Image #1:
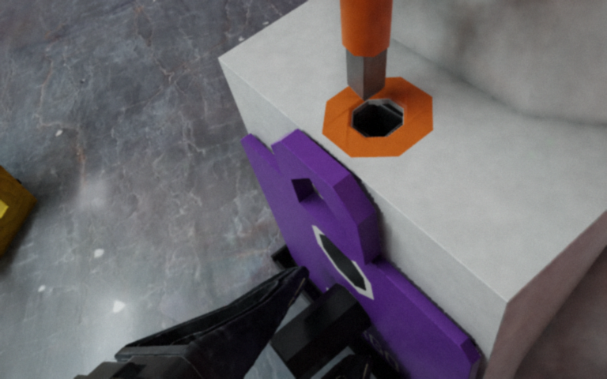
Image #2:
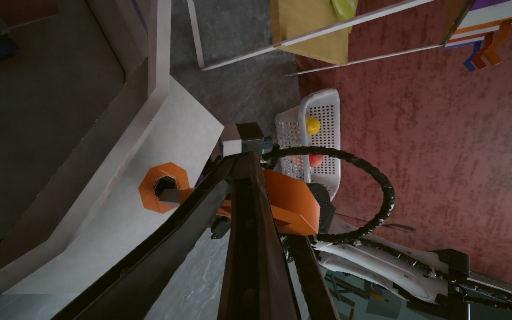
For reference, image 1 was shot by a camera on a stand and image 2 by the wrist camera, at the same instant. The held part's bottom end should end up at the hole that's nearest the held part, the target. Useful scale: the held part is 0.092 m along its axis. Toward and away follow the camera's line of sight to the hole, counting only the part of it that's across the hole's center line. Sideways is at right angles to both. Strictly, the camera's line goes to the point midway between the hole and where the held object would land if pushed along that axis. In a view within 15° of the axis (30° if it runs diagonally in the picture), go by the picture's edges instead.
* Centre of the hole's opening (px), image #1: (377, 115)
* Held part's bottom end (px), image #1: (366, 90)
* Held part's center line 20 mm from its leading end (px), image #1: (366, 44)
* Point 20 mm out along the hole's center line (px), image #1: (371, 63)
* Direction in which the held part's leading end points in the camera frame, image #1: [0.10, 0.44, 0.89]
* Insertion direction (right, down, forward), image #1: [0.19, 0.58, 0.79]
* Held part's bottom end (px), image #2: (164, 197)
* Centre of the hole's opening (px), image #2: (166, 187)
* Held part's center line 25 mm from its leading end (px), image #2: (191, 199)
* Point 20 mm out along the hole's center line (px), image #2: (183, 194)
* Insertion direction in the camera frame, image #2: [-0.78, -0.10, 0.62]
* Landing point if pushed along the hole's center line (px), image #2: (160, 195)
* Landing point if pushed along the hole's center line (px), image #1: (367, 103)
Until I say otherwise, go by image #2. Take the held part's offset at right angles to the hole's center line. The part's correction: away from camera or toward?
Away from the camera.
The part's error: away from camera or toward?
Toward the camera.
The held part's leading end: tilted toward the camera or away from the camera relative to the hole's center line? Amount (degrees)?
3° toward
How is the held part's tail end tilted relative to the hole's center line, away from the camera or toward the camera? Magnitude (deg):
3° away
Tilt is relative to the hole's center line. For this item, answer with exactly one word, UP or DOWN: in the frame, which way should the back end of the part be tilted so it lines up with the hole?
DOWN
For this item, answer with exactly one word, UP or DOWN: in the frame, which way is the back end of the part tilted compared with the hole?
UP
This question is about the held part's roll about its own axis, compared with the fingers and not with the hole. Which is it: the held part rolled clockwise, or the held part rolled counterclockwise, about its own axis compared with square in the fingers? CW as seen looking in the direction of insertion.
Counterclockwise
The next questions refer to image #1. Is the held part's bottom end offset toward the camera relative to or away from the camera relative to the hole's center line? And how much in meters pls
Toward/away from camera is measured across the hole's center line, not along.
0.0054 m away
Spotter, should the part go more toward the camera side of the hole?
Yes
